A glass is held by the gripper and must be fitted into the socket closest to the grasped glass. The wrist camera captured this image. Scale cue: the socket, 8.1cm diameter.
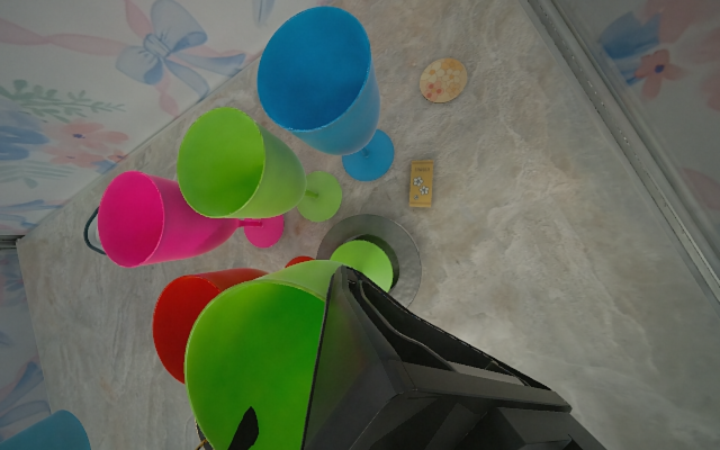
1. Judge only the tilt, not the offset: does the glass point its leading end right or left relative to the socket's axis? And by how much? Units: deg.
Left, 4 degrees
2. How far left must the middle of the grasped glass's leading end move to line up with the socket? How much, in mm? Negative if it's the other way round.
-3.3
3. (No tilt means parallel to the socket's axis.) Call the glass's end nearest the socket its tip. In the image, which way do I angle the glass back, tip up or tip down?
Tip down
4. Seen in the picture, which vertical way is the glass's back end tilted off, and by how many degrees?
Down, 4°
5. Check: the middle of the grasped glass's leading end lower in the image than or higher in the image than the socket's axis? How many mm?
Lower, 3.3 mm
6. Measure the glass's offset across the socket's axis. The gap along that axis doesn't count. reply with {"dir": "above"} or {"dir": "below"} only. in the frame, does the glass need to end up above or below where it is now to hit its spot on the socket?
{"dir": "above"}
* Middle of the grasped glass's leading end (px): (359, 273)
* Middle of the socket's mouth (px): (365, 268)
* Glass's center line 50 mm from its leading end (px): (348, 287)
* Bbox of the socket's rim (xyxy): [333, 234, 399, 302]
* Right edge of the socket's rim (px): (399, 270)
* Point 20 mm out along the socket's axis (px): (360, 271)
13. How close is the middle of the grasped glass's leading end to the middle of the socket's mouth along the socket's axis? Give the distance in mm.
Can't tell exactly from this far: probably 0 to 22 mm. A closer look would settle it.
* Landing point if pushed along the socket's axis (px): (362, 271)
